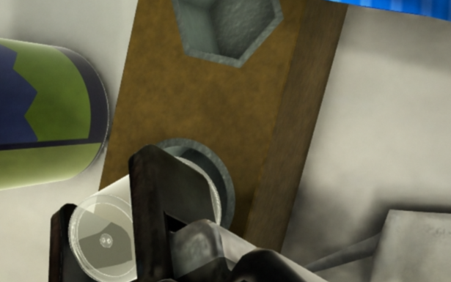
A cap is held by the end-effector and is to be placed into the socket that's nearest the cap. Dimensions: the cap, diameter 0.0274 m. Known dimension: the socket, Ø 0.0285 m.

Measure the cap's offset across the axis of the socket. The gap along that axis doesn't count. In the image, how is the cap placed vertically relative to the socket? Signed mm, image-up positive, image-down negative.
-1.9 mm

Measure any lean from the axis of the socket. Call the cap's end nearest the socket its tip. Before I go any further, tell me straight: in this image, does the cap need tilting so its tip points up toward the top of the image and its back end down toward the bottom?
No
